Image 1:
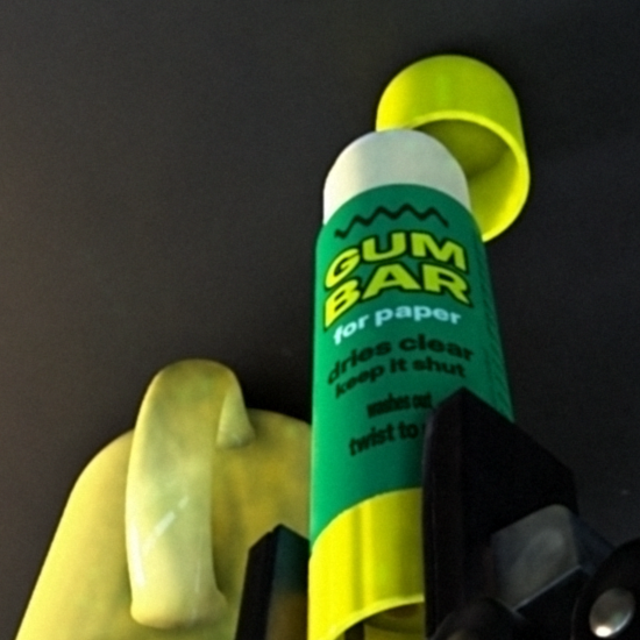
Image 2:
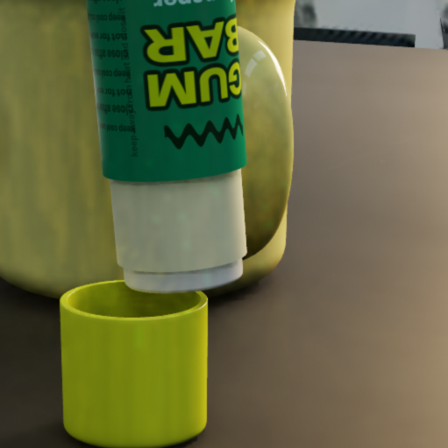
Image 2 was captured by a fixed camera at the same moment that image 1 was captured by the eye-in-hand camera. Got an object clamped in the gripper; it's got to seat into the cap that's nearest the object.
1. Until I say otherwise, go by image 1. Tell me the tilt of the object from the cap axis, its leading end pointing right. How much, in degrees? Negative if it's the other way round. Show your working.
Leading end at (395, 182)
50 mm back along its center line: (407, 350)
If it were straight, that would be at (388, 335)
The difference has a component of 18.4 px right
At about 6.3 px/mm, that's 18.4 / 6.3 = 2.9 mm
Its back end leans asin(2.9 / 50) = 3° that way, so its leading end points left
So: -3

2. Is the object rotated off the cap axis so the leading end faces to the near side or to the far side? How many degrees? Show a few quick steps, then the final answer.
If it were straight, the object would be seen about 29° from end-on
It's seen about 32° from end-on
Its back end leans 32 - 29 = 3° to the far side, so its leading end points to the near side
So: near side, 3°

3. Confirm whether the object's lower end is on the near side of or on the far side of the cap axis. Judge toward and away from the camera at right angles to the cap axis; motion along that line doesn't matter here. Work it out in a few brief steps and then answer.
Image 1: leading end at (395, 182), cap at (450, 182)
Image 2: leading end at (184, 279), cap at (133, 298)
Let g be the gap along the axis, d the offset away from image 1's camera, and s the offset to the right in image 1
s ≈ -10.7 mm
In image 1 it looks -0.4 mm out along the axis: 0.48 g + 0.87 d + 0.04 s = -0.4
In image 2 it looks 3.9 mm out along the axis: 0.96 g + 0.25 d - 0.11 s = 3.9
Solving: g = 3.3 mm, d = -1.8 mm
So: near side

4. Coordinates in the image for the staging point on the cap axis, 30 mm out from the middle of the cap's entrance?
(453, 265)

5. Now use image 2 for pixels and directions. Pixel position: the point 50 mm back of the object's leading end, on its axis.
(164, 38)

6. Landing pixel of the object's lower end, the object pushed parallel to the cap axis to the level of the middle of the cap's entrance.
(184, 294)

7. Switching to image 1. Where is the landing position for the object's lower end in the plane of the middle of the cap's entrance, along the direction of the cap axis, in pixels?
(395, 174)
